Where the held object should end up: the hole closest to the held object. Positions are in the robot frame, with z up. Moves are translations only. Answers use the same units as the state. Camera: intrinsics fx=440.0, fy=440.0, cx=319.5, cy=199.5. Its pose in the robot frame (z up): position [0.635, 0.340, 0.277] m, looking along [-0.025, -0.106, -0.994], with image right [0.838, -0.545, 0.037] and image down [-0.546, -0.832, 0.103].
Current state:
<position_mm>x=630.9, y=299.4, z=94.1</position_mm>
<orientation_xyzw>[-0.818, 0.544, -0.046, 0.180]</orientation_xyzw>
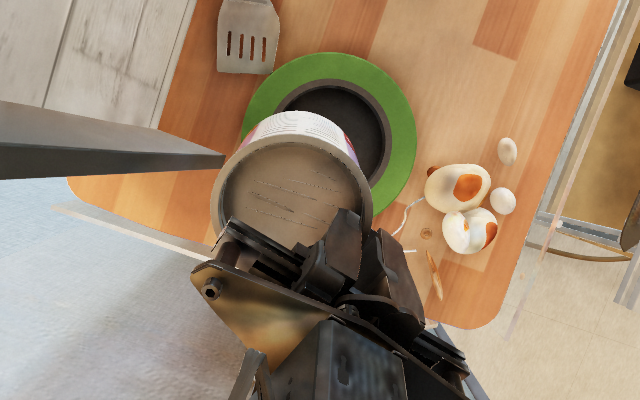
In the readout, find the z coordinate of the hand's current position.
94.1
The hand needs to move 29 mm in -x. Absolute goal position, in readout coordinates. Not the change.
x=601.9, y=299.4, z=94.1
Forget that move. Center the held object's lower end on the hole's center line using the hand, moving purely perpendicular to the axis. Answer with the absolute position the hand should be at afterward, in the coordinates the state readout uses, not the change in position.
x=655.1, y=302.5, z=94.1
